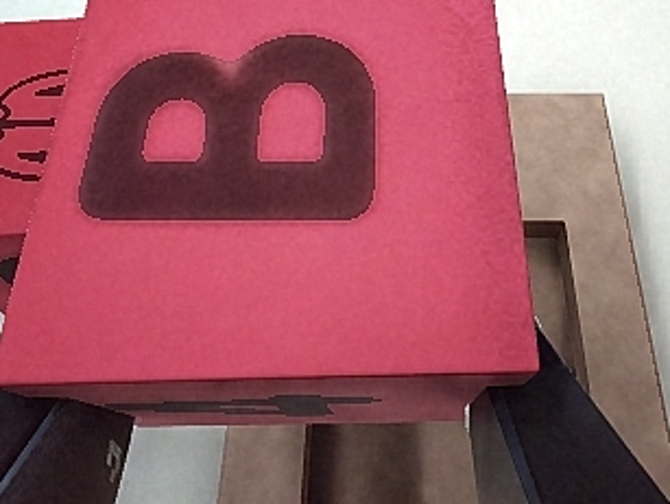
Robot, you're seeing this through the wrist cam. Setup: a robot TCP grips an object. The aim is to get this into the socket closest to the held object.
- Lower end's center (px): (318, 249)
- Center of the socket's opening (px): (447, 354)
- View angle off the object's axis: 16.2°
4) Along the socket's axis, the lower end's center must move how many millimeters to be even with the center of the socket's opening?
Unclear when looking along the axis: roughly 34 to 52 mm. A side view would settle it.
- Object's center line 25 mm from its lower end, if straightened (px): (302, 187)
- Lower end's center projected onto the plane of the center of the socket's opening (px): (335, 317)
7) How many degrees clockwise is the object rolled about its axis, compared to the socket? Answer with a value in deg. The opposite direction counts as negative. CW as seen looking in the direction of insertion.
-1.4
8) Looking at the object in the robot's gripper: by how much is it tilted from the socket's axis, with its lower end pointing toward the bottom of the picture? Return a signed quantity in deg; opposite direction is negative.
-3.7
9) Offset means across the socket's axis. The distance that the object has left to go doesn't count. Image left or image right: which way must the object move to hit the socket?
Image right
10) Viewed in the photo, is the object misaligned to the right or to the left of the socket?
Left
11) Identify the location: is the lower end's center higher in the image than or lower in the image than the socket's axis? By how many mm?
7.1 mm higher
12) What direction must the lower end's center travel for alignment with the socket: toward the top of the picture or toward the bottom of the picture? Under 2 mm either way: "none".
Down
